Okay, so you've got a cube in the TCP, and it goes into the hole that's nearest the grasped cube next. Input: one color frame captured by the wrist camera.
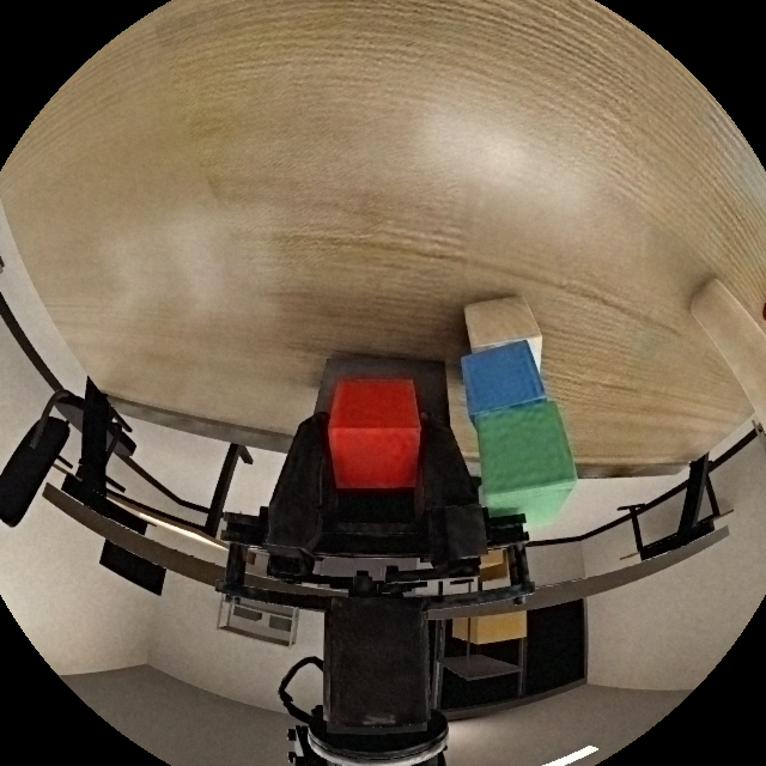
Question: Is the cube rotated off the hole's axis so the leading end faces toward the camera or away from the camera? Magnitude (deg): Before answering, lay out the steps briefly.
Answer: If it were straight, the cube would be seen about 26° from end-on
It's seen about 44° from end-on
Its rear end leans 44 - 26 = 18° away from the camera, so its leading end points toward the camera
Final answer: toward, 18°
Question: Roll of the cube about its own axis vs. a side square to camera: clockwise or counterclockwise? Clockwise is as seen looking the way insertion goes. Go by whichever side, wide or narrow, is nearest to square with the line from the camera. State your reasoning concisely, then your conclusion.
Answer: Across its leading end, its midline runs from (338, 460) to (412, 459)
Square to the camera, that would run from (338, 462) to (412, 457)
So it's rolled about 3° clockwise
Final answer: clockwise
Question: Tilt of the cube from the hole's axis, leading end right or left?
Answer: left
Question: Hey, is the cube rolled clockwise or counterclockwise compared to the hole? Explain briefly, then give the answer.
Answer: Across its leading end, its midline runs from (338, 460) to (412, 459)
Matched to the hole, that would run from (339, 458) to (413, 461)
So it's rolled about 5° counterclockwise
Final answer: counterclockwise
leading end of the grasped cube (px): (375, 460)
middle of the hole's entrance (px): (358, 469)
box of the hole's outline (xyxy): [312, 432, 400, 509]
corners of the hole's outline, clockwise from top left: (325, 432), (400, 436), (397, 509), (312, 503)
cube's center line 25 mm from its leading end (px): (372, 410)
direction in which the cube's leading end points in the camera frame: [0.03, 0.86, 0.51]
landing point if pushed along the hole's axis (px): (376, 467)
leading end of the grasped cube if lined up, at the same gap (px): (356, 461)
